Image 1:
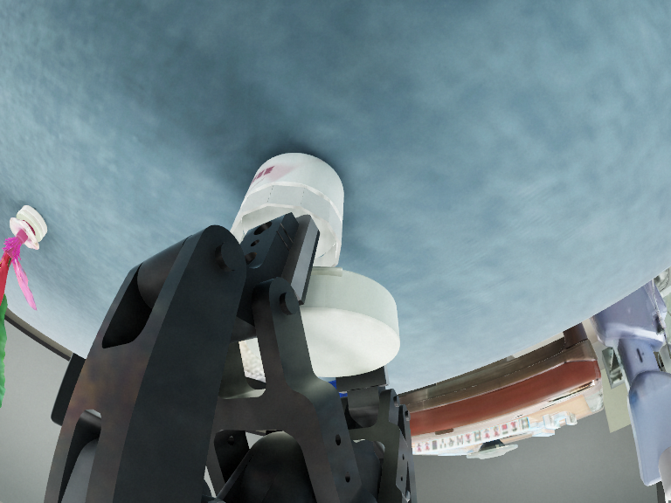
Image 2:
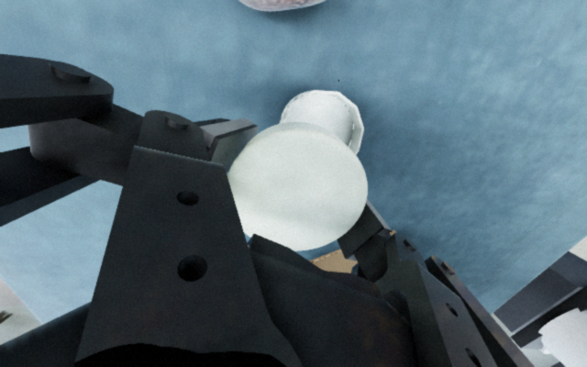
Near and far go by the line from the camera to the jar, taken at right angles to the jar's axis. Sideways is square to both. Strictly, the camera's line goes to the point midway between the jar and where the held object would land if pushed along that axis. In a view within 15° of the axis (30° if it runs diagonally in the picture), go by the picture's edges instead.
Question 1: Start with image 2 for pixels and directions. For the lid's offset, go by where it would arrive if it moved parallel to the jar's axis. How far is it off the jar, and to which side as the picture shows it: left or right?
20.0 mm to the left
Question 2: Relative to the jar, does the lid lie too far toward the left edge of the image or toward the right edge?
It lies too far toward the left edge.
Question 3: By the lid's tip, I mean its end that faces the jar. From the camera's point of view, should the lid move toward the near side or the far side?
Toward the near side.
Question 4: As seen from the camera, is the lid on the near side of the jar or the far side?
far
